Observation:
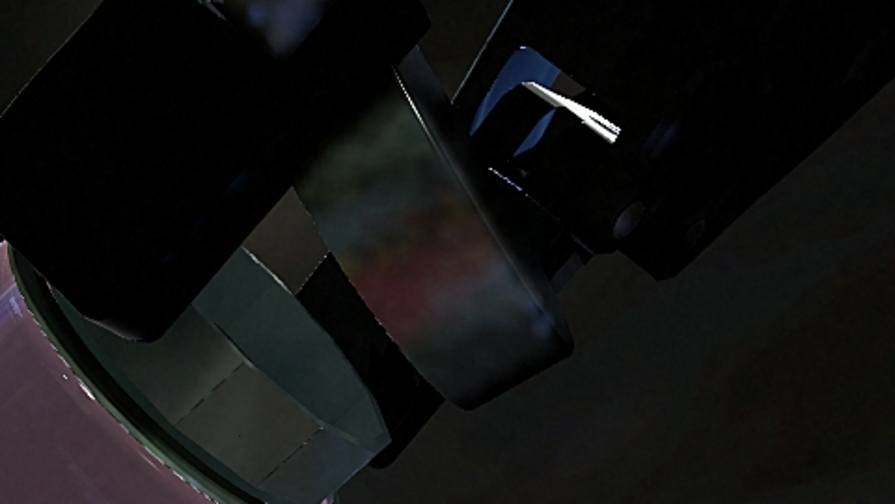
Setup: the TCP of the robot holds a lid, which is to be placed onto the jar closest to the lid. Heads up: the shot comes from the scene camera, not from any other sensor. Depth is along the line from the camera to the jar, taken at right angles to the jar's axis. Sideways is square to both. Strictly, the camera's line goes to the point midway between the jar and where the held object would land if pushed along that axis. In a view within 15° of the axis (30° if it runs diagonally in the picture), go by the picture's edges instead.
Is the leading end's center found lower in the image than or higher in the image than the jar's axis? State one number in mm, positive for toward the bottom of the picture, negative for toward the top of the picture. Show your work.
Leading end at [364, 224], jar at [264, 314]
Gap along the axis ≈ 14.0 mm
Pushed straight on, it lands at [265, 315]
Its miss has a component of 1.4 px toward the bottom of the picture
Scale that way ≈ 10.14 px/mm
Offset = 1.4 / 10.14 = 0.1 mm
Answer: +0.1

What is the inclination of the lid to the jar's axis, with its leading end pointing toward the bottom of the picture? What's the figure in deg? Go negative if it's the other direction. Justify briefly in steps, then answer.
Leading end at [364, 224]
10 mm back along its center line: [448, 174]
If it were straight, that would be at [437, 157]
The difference has a component of 19.9 px toward the bottom of the picture
At about 10.35 px/mm, that's 19.9 / 10.35 = 1.9 mm
Its rear end leans asin(1.9 / 10) = 11° that way, so its leading end points toward the top of the picture
Answer: -11

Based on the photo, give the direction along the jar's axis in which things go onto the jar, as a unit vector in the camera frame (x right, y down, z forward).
[-0.76, 0.64, 0.11]

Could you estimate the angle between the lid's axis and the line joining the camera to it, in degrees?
80 deg

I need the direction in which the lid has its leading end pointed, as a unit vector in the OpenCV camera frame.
[-0.87, 0.48, 0.12]
